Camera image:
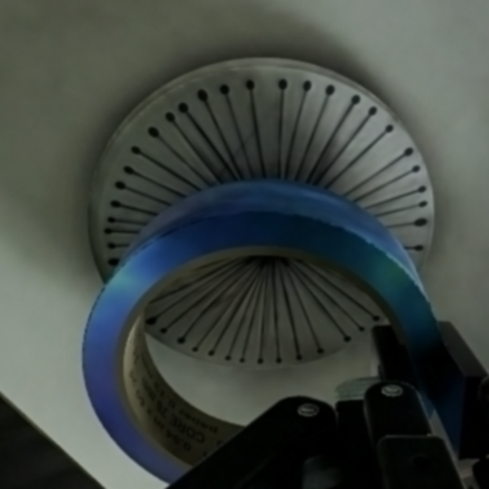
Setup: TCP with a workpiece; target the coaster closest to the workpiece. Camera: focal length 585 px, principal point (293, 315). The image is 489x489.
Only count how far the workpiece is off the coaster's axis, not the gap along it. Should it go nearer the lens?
Yes
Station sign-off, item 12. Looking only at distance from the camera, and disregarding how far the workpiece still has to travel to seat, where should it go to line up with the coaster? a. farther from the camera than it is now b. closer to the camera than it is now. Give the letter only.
b
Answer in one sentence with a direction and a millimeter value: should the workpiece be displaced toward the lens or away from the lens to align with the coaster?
It should be displaced 23.2 mm toward the lens.
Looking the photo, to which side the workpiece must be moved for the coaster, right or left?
Right
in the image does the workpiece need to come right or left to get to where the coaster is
right
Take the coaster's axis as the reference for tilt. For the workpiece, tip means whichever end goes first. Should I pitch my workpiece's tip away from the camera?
No.
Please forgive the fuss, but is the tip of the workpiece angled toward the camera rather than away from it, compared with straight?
No
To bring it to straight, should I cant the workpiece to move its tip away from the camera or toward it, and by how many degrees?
Tip toward the camera, 7°
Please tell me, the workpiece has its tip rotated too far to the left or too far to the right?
Too far to the right.
